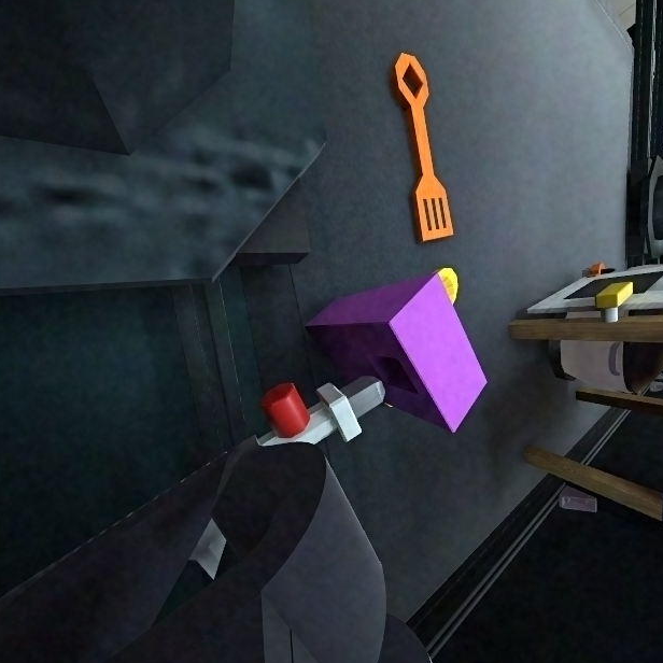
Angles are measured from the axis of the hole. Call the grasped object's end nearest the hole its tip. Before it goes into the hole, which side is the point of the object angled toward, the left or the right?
It's angled toward the right.
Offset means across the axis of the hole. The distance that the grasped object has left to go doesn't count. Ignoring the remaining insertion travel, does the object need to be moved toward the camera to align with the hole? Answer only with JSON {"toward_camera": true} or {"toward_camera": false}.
{"toward_camera": true}
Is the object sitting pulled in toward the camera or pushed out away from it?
Pushed out away from the camera, 2.7 mm.
